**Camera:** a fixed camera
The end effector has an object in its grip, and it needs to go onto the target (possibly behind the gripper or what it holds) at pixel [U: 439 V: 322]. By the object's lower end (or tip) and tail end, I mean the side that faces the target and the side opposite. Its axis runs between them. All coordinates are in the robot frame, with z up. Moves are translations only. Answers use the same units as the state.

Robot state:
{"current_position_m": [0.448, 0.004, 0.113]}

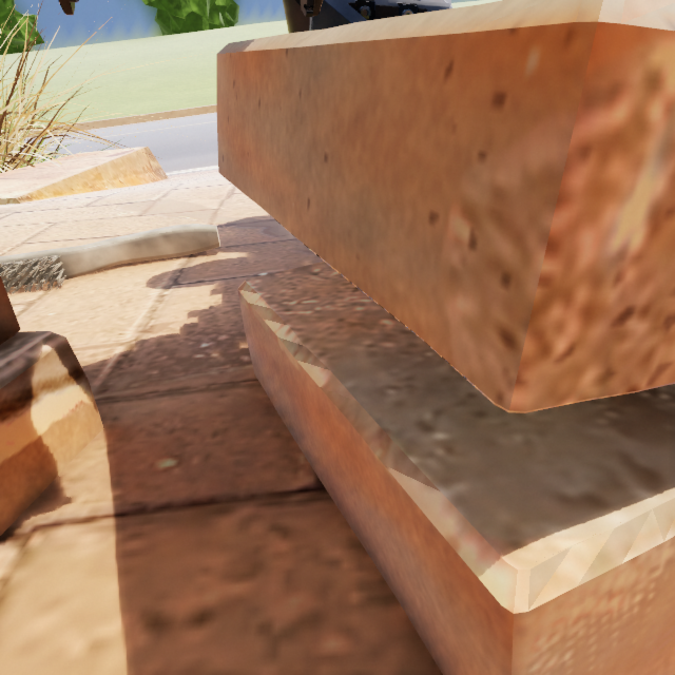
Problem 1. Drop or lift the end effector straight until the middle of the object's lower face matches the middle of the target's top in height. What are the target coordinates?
[0.448, 0.004, 0.080]
